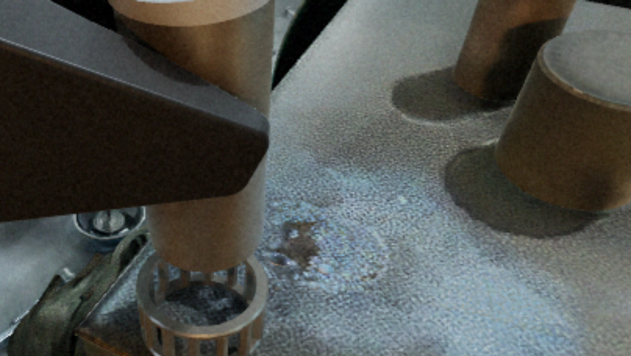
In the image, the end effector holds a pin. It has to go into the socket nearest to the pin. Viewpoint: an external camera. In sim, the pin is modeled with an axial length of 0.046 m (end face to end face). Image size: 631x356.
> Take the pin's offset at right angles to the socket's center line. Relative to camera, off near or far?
Far
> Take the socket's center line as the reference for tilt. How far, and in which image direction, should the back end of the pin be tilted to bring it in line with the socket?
2° to the right
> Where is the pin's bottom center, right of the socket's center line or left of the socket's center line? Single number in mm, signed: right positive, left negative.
+0.7
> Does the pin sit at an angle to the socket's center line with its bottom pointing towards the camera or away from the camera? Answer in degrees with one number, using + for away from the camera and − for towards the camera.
+1
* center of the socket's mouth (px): [202, 282]
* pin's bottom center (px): [206, 231]
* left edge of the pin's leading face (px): [150, 233]
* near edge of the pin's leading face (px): [206, 274]
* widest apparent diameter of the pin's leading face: 113 px
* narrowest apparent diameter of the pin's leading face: 81 px
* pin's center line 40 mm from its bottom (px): [194, 6]
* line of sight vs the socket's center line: 40 degrees
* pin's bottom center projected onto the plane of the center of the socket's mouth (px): [206, 272]
